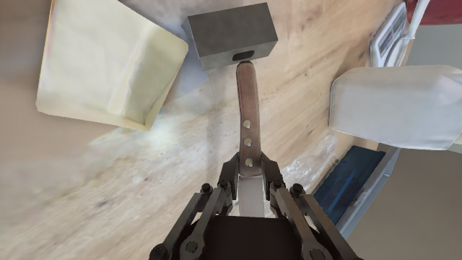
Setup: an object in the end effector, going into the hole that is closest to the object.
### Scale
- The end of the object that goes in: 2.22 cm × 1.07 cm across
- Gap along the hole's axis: 9.1 mm
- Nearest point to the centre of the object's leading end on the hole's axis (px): (245, 63)
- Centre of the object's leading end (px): (245, 62)
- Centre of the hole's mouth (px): (243, 55)
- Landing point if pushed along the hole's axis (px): (242, 54)
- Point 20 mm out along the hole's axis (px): (248, 72)
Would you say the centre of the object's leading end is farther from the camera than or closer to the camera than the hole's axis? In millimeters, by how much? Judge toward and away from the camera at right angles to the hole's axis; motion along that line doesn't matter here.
Closer, 3.2 mm
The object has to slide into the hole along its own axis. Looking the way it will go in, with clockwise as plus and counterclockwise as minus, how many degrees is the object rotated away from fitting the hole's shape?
-9°
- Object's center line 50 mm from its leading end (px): (248, 107)
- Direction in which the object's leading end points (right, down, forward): [-0.07, -1.00, -0.02]
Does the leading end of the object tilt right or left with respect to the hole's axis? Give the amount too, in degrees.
Right, 13°
